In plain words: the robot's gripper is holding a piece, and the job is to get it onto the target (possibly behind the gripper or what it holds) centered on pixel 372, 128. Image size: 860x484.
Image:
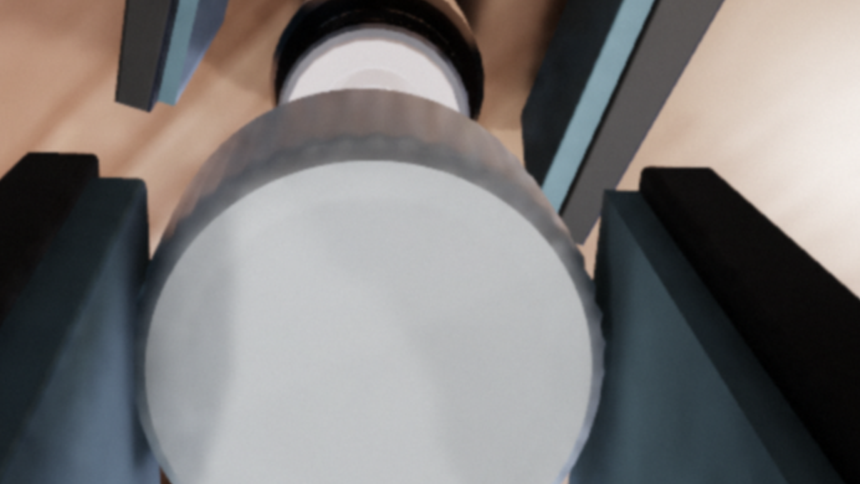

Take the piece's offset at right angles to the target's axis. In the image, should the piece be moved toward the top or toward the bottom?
Top

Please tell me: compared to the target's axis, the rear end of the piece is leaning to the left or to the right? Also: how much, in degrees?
right, 3°

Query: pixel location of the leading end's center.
(361, 284)

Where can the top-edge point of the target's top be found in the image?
(372, 38)

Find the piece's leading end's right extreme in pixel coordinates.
(560, 283)

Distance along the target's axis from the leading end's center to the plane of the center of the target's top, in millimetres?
Can't tell exactly from nearly end-on: roughly 23 to 35 mm. A side view would help.

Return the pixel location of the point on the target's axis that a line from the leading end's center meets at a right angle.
(361, 233)

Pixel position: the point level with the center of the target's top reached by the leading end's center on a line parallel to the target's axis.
(372, 164)
